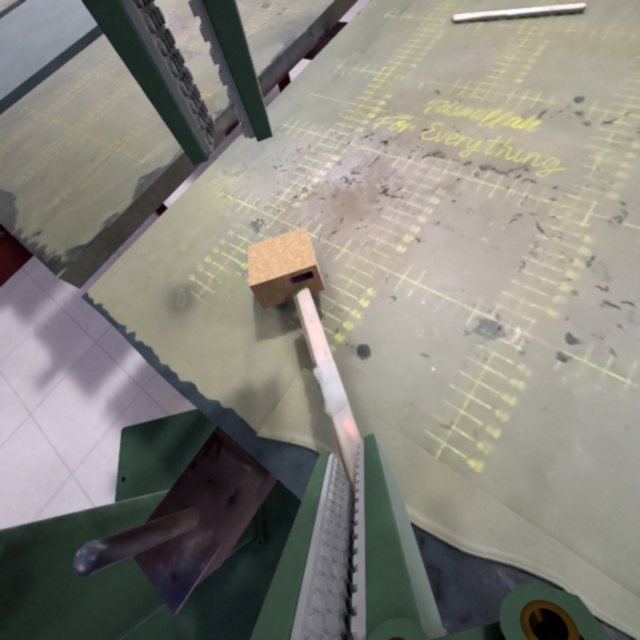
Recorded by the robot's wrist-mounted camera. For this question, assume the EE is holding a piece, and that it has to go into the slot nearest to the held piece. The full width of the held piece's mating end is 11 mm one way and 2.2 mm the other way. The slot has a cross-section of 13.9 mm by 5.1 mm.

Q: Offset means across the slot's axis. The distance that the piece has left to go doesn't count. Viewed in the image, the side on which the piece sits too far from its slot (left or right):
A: Left
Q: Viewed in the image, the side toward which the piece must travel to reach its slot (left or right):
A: Right
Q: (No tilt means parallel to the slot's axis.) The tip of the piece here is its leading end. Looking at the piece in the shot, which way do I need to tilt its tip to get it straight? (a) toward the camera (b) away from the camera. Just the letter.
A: b
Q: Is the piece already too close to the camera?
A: No
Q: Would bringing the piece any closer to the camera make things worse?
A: No
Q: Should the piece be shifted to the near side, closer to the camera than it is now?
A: Yes
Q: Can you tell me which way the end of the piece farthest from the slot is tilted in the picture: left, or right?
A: Right
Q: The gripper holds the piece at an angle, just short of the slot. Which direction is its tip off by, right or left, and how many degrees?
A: Left, 4.9 degrees
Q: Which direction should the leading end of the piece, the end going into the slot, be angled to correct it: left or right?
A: right
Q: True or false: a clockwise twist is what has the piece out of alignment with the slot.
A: False
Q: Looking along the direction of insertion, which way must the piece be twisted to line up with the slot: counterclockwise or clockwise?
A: clockwise
